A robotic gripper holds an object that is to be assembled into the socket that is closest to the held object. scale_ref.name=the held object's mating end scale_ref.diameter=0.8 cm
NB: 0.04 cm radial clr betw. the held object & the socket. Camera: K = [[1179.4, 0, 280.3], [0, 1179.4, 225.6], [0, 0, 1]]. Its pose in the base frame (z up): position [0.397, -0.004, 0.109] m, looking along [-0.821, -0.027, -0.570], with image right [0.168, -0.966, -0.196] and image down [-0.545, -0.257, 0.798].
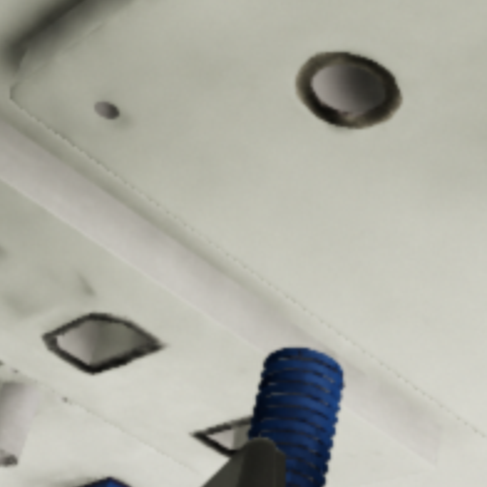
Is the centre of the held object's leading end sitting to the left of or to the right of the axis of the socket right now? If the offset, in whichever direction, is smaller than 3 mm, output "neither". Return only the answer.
neither

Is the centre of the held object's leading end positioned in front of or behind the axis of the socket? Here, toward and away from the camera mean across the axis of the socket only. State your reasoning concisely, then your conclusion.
Leading end at (304, 369), socket at (347, 91)
Gap along the axis ≈ 38.7 mm
Pushed straight in, it lands at (366, 79)
Its miss has a component of 15.6 px toward the viewer
Scale that way ≈ 5.8 px/mm
Offset = 15.6 / 5.8 = 2.7 mm
Answer: in front

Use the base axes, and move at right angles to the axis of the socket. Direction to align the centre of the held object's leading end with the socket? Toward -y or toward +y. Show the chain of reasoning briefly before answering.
Move to the right ≈ -1.8 mm, along [0.08, -1.00, 0.00]
Move away from the viewer ≈ 2.7 mm, along [-1.00, -0.08, 0.00]
y: -1.8 × -1.0 + 2.7 × -0.08 = 1.6 mm
Answer: +y

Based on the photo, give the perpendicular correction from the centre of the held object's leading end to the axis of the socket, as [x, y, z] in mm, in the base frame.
[-2.8, 1.6, 0.0]

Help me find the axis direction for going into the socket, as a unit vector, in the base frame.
[0.00, 0.00, -1.00]

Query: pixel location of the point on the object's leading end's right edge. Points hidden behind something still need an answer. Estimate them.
(345, 378)

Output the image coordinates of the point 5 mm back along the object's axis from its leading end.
(295, 414)

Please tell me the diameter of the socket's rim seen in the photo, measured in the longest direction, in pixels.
76

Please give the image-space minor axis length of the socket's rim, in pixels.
51

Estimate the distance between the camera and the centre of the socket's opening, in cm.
14.0 cm

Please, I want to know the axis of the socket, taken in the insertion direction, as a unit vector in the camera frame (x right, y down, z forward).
[0.20, -0.80, 0.57]

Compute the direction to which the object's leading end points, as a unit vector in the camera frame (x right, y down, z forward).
[0.19, -0.79, 0.58]

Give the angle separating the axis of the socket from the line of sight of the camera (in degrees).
48

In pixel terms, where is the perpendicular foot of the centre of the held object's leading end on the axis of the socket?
(284, 377)
